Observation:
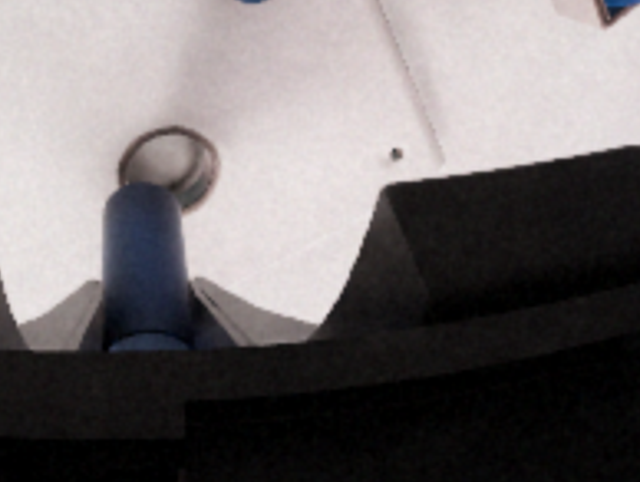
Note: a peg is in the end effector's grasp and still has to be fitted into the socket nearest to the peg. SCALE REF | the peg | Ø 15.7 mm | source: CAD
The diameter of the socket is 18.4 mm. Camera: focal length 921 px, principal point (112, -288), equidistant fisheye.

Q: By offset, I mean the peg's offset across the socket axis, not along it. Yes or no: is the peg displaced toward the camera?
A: No
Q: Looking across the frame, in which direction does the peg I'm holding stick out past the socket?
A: To the left.
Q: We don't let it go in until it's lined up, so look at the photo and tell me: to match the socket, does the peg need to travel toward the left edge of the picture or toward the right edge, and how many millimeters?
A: Toward the right edge, 8.5 mm
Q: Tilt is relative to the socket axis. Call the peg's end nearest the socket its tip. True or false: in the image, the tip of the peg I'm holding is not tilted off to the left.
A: True
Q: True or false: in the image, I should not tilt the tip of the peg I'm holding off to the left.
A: False
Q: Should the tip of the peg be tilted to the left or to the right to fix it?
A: The tip should be tilted to the left.
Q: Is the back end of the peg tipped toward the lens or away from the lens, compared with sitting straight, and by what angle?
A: Away from the lens, 3°
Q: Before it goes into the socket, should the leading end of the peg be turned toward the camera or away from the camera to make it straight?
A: away
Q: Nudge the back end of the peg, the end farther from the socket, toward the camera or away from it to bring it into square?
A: Toward the camera
